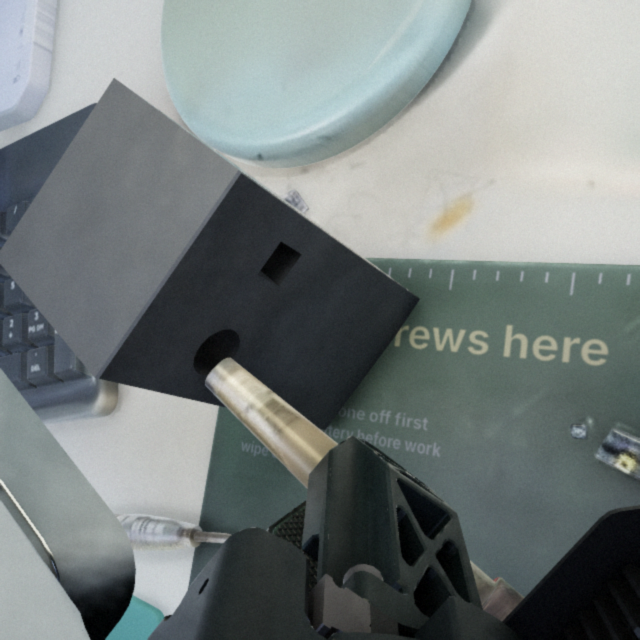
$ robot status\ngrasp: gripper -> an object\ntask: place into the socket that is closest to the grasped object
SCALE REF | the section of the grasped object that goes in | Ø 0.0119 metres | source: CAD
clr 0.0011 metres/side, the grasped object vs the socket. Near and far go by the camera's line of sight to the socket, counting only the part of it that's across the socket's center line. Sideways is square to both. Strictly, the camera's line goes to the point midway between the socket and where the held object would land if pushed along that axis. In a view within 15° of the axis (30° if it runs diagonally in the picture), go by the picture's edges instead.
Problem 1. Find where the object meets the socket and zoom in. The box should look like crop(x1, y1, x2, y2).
crop(80, 270, 360, 550)
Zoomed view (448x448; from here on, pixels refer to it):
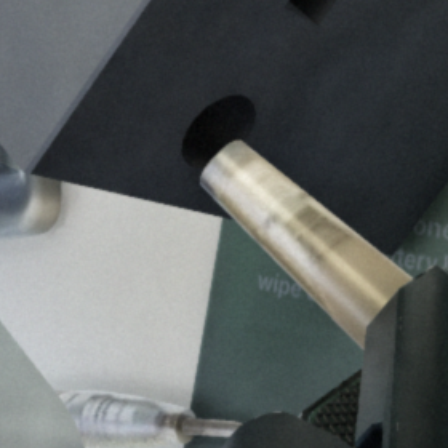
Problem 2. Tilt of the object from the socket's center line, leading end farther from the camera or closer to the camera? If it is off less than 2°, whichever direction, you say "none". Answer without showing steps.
Closer
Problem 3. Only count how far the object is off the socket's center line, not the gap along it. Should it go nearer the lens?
No
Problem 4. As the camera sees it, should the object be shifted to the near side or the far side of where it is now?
the far side
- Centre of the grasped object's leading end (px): [219, 161]
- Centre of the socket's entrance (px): [219, 132]
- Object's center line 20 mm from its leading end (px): [317, 249]
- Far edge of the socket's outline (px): [237, 150]
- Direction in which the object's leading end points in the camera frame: [-0.74, -0.63, 0.23]
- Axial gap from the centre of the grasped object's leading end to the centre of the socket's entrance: 0.75 cm
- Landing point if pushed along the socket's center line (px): [191, 133]
